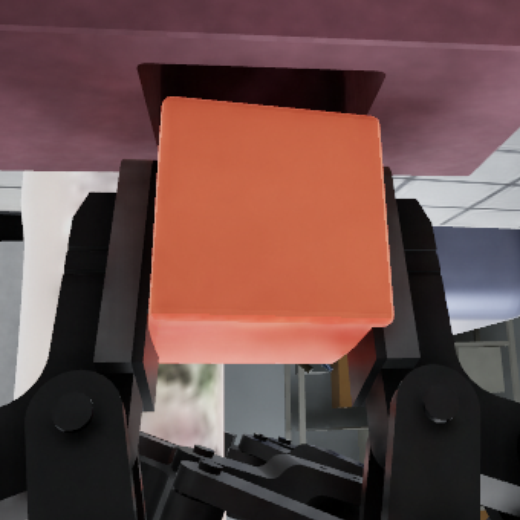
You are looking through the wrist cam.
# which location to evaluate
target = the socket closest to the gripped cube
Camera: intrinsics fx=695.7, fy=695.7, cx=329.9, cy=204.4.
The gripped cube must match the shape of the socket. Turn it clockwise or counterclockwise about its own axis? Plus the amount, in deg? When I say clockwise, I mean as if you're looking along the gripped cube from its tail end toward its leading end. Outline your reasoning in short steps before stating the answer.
Across its leading end, its midline runs from (158, 144) to (351, 160)
Matched to the socket, that would run from (159, 150) to (353, 155)
So it's rolled about 7° clockwise
Final answer: counterclockwise, 7°
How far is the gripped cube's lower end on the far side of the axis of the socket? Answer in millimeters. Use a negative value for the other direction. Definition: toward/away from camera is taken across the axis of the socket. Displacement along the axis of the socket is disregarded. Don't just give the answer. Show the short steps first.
Leading end at (258, 153), socket at (259, 117)
Gap along the axis ≈ 6.2 mm
Pushed straight in, it lands at (258, 121)
Its miss has a component of 4.0 px to the far side
Scale that way ≈ 2.17 px/mm
Offset = 4.0 / 2.17 = 1.8 mm
Final answer: 1.8
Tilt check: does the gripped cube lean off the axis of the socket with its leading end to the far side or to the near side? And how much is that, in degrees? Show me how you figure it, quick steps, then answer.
Leading end at (258, 153)
30 mm back along its center line: (258, 315)
If it were straight, that would be at (259, 319)
The difference has a component of 2.5 px to the near side
At about 0.75 px/mm, that's 2.5 / 0.75 = 3.3 mm
Its tail end leans asin(3.3 / 30) = 6° that way, so its leading end points to the far side
Final answer: far side, 6°
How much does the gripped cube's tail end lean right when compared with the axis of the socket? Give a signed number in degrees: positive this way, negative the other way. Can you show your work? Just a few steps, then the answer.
Leading end at (258, 153)
30 mm back along its center line: (258, 315)
If it were straight, that would be at (259, 319)
The difference has a component of 1.4 px left
At about 6.0 px/mm, that's 1.4 / 6.0 = 0.2 mm
Its tail end leans asin(0.2 / 30) = 0° that way
Final answer: 0
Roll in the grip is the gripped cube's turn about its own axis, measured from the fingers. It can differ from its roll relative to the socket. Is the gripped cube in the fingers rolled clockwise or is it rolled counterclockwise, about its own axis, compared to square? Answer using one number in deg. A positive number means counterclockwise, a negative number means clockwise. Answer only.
-6
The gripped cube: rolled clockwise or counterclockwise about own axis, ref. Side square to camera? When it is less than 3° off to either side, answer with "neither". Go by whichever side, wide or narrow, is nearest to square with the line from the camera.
clockwise
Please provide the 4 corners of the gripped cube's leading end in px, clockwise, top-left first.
(162, 91), (381, 113), (327, 197), (155, 185)
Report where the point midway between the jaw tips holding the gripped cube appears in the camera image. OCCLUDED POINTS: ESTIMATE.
(256, 219)
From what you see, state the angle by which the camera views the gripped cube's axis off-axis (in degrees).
63°
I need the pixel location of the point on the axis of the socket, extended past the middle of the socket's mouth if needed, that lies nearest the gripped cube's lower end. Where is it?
(259, 149)
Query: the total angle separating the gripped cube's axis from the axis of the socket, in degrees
6°
